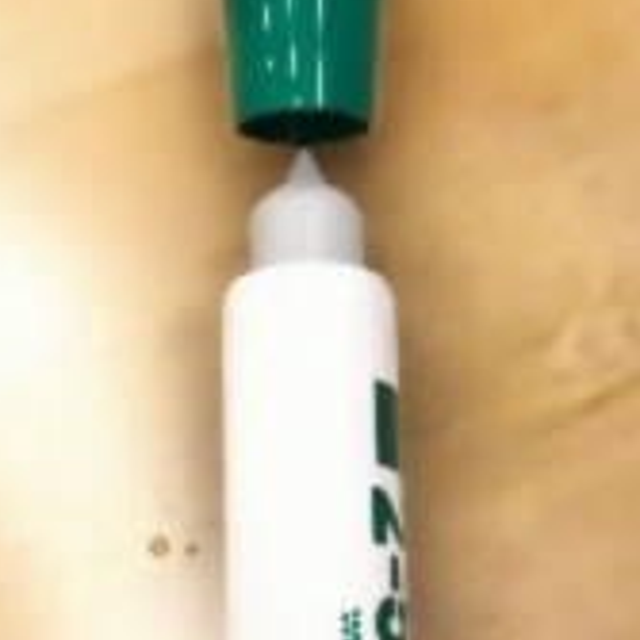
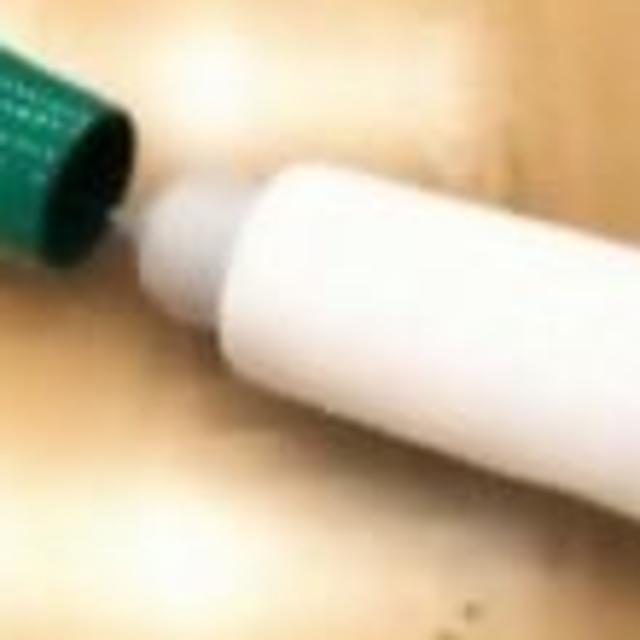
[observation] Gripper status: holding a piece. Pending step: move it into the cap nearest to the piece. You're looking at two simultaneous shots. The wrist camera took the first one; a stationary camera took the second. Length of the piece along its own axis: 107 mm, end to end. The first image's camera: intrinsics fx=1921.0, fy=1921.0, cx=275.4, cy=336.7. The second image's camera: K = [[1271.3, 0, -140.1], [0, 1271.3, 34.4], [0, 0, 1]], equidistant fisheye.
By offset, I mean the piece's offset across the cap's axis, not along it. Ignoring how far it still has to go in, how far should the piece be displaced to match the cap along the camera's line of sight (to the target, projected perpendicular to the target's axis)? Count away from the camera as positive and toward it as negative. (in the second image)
-1.4 mm

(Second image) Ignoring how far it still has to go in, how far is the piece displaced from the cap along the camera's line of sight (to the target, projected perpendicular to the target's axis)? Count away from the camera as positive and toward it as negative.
+1.4 mm

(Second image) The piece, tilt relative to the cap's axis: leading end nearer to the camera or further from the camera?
further

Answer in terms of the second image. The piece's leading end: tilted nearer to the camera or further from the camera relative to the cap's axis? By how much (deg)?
7° further

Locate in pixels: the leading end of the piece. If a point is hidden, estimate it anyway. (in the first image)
(304, 151)

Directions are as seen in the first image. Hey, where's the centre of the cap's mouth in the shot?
(303, 127)

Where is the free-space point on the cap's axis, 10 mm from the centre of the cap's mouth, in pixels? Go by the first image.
(305, 221)

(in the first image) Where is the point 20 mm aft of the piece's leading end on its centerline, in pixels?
(309, 332)

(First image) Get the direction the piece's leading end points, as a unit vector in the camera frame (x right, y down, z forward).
[-0.02, -0.95, 0.31]

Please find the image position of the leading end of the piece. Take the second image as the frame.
(111, 215)

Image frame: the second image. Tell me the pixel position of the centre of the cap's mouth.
(90, 191)

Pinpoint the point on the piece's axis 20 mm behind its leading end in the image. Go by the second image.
(324, 284)

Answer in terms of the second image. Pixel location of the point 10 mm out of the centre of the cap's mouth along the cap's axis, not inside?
(191, 238)

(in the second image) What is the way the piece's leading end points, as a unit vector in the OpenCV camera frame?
[-0.70, -0.19, 0.69]

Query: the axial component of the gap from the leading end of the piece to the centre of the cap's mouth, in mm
2.1

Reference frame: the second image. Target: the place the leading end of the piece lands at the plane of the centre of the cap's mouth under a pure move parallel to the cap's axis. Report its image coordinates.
(91, 206)

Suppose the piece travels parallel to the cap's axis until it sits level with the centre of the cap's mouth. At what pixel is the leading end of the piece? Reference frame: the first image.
(304, 132)

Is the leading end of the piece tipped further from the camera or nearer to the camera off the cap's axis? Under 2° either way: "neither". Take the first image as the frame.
further

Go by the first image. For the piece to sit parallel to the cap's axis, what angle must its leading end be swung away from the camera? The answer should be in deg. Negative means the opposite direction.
-9
